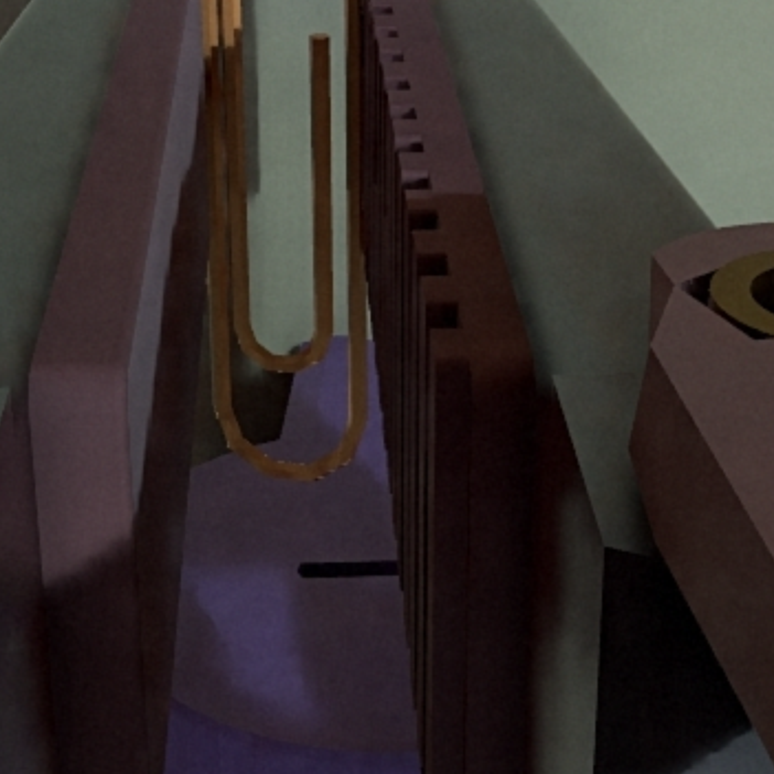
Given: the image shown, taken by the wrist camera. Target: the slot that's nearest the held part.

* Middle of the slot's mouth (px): [378, 568]
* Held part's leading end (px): [290, 478]
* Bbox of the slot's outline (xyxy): [296, 558, 461, 578]
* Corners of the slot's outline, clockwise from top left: [296, 563], [458, 558], [461, 573], [297, 578]
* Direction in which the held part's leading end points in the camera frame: [0.02, 0.93, 0.36]
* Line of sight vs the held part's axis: 60°
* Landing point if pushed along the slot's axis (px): [292, 582]
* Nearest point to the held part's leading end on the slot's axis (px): [378, 466]
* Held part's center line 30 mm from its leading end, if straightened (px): [283, 45]
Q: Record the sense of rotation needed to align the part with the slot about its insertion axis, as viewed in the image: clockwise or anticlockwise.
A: anticlockwise
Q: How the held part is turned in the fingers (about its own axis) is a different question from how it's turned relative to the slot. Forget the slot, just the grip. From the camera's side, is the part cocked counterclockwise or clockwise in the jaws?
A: clockwise
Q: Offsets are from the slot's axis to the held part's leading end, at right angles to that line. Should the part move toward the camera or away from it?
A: away
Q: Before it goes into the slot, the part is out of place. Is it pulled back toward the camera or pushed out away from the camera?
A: Pulled back
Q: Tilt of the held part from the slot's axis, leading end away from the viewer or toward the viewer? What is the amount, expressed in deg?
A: Toward, 1°
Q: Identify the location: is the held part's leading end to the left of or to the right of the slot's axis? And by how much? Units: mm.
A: Left, 5.9 mm
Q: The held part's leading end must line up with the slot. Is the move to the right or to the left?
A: Right
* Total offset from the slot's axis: 6.1 mm
